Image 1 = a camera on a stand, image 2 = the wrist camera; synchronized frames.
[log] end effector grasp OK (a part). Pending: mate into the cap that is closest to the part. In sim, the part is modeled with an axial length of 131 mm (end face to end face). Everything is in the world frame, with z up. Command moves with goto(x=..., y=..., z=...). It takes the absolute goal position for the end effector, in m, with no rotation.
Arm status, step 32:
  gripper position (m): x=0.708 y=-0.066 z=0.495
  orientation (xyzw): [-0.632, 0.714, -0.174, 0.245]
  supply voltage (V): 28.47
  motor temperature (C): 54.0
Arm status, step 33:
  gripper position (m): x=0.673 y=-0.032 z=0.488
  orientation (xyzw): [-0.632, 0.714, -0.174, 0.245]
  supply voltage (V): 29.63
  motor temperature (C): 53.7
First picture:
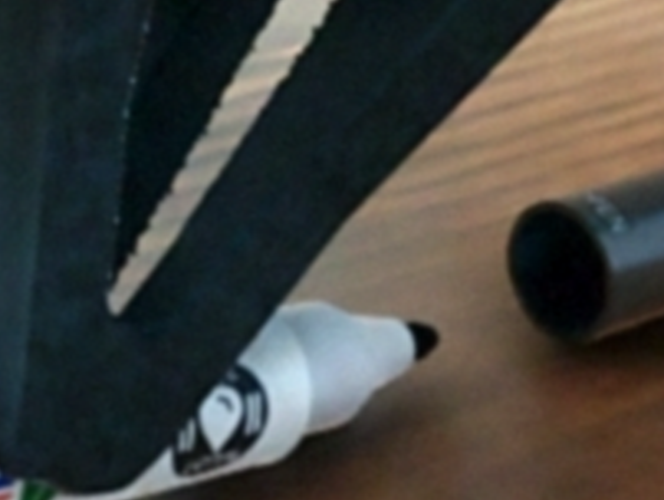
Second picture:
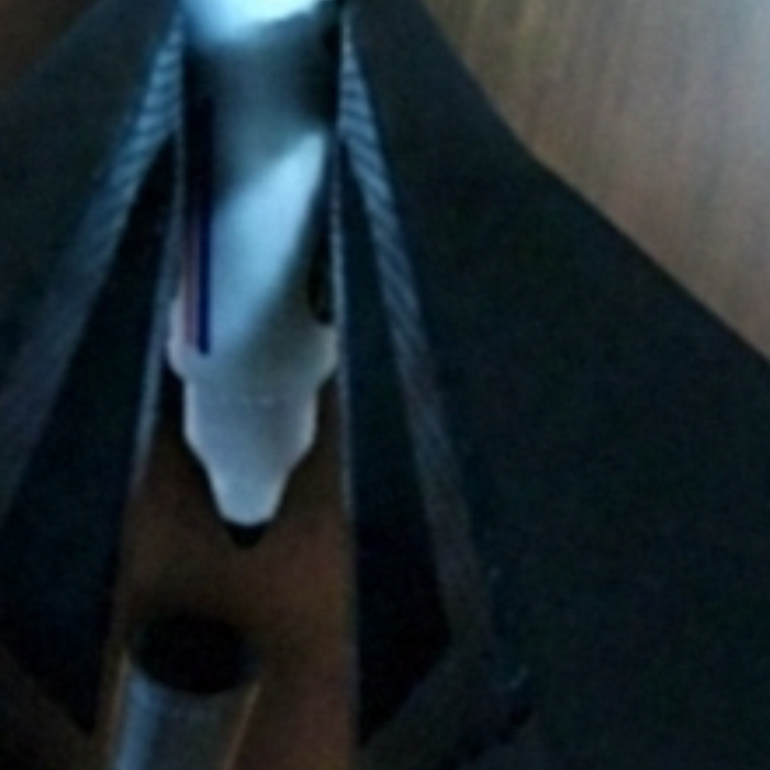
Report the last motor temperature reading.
53.7 C
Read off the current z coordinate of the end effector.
0.488
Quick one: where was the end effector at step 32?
x=0.708 y=-0.066 z=0.495
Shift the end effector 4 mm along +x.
goto(x=0.677, y=-0.032, z=0.488)
